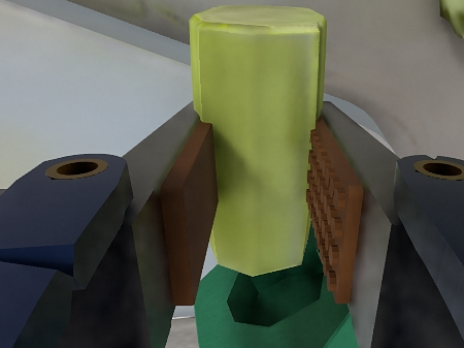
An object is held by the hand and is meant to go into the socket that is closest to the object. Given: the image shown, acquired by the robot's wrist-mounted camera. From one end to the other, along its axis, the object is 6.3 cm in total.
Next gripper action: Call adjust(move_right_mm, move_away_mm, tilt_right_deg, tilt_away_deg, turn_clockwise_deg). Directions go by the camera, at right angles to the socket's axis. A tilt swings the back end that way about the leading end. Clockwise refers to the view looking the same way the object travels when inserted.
adjust(-1.3, -2.8, -21, 9, 0)

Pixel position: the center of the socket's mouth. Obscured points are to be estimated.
(275, 281)

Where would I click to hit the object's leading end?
(260, 243)

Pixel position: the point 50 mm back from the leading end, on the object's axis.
(262, 77)

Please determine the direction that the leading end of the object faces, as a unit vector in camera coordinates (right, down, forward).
[-0.03, 0.82, 0.57]

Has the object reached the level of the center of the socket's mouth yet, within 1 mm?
No

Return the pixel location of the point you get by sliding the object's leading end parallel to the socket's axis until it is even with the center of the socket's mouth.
(276, 274)
